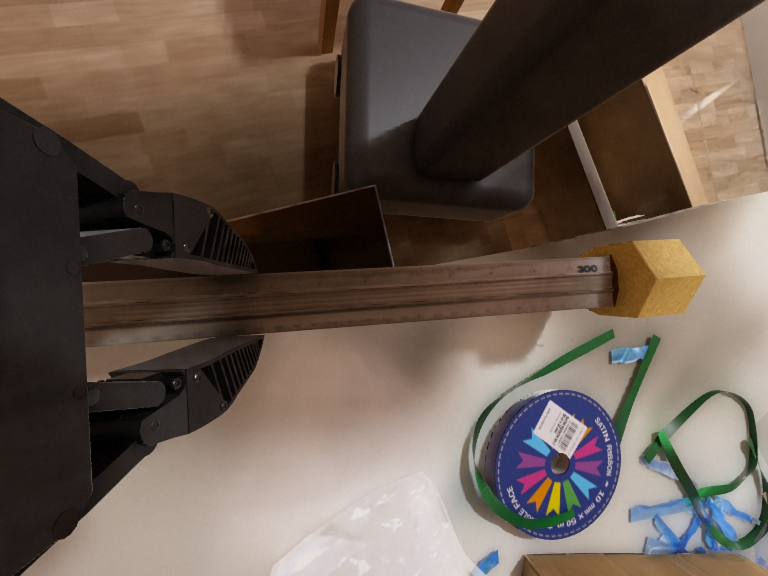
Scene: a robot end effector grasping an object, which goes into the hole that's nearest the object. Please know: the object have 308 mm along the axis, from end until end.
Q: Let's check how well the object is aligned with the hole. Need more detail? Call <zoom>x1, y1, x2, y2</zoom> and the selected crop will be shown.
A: <zoom>460, 120, 690, 350</zoom>
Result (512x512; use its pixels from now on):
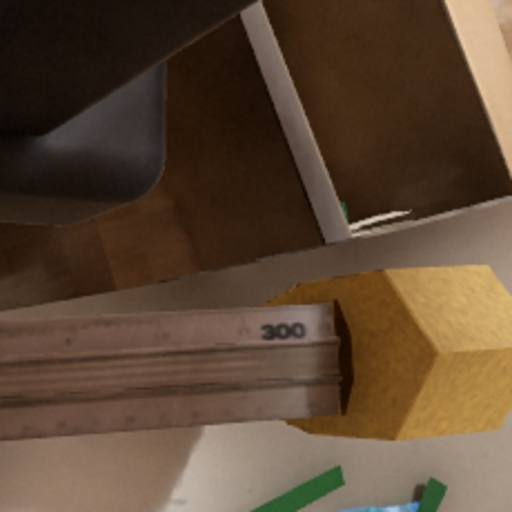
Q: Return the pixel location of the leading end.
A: (336, 359)
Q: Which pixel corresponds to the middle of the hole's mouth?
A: (344, 357)
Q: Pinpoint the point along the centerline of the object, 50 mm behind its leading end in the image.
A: (176, 369)
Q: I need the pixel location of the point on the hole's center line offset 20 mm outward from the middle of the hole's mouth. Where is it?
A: (286, 361)
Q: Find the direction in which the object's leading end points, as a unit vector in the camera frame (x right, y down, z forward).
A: [0.98, -0.06, 0.17]
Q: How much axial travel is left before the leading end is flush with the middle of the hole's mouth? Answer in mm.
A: 3 mm
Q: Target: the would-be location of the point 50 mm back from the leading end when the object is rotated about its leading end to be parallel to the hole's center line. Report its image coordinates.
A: (184, 370)
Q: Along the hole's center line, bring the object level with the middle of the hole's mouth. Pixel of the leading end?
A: (346, 358)
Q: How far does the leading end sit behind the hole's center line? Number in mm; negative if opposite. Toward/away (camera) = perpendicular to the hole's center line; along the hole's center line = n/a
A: 0
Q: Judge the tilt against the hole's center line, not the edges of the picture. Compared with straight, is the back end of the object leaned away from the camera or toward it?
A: Away from the camera
